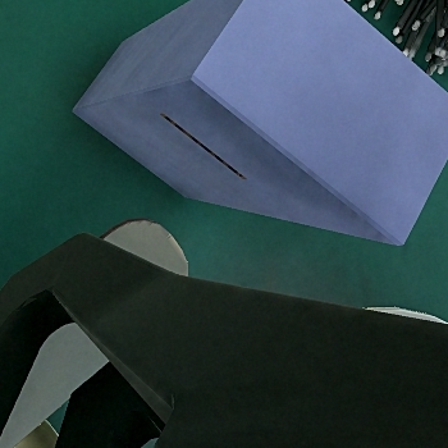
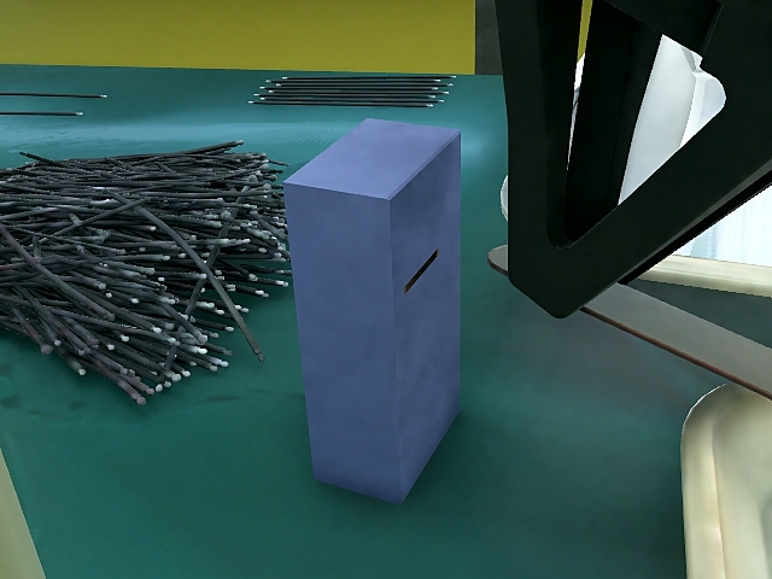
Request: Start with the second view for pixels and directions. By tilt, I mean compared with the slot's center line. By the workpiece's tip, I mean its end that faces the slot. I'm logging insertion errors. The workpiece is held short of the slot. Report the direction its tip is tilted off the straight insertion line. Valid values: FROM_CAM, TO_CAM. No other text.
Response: FROM_CAM

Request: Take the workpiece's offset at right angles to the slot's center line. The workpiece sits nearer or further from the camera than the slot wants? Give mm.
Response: Nearer, 2.4 mm.

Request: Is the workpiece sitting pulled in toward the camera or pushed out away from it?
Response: Pulled in toward the camera, 2.4 mm.

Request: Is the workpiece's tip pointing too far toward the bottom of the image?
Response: No

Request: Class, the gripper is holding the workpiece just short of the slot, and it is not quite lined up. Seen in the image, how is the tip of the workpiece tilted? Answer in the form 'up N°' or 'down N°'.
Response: up 13°

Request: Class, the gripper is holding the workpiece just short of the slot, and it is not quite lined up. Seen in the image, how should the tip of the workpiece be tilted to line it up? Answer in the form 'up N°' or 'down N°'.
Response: down 13°

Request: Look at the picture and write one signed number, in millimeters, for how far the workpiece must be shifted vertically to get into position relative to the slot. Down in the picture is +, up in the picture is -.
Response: +7.6 mm

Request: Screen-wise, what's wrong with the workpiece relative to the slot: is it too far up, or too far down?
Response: It's too far up on the screen.

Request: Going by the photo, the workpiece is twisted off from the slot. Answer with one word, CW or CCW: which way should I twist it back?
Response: CCW

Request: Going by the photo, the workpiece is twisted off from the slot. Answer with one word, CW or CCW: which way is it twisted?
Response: CW
